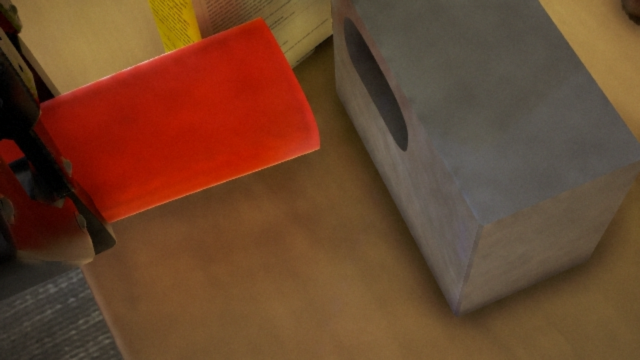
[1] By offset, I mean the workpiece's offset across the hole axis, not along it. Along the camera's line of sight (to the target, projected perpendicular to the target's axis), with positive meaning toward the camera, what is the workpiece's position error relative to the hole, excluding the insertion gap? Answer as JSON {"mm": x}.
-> {"mm": -5}
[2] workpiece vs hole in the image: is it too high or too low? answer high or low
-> high
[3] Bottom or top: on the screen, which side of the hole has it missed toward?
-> top
